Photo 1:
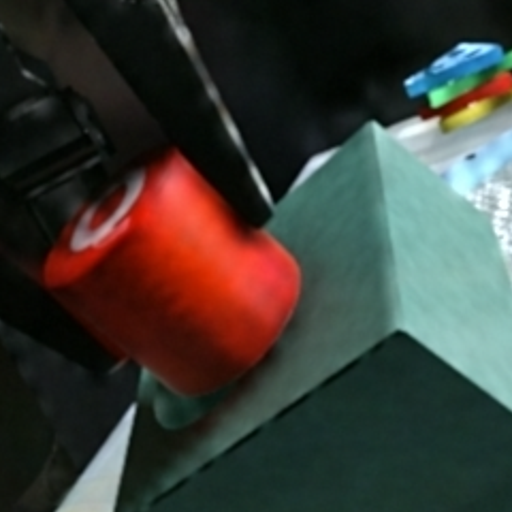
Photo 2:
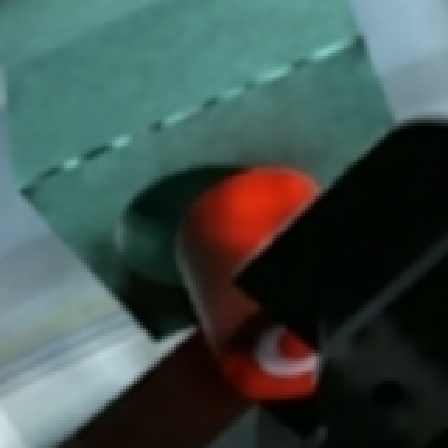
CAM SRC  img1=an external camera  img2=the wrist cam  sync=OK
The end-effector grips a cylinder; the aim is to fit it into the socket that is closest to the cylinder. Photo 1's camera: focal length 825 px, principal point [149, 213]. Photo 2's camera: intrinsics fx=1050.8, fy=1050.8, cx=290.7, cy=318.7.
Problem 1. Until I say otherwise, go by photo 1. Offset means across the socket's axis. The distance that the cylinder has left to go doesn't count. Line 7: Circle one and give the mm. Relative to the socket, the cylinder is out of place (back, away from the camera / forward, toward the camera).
Forward, toward the camera, 7.0 mm

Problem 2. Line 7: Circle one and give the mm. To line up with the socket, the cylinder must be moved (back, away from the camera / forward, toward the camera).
Back, away from the camera, 7.0 mm

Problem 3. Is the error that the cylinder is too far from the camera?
No

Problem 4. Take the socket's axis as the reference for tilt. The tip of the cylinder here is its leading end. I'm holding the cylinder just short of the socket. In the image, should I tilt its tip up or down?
Up

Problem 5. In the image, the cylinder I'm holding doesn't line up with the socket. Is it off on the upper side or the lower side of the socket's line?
upper

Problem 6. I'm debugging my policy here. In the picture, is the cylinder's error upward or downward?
Upward

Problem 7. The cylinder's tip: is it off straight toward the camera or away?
Away, by 4°.

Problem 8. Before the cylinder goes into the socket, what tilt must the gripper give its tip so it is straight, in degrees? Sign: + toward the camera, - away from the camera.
+4°

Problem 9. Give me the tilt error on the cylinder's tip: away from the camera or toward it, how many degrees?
Away from the camera, 4°
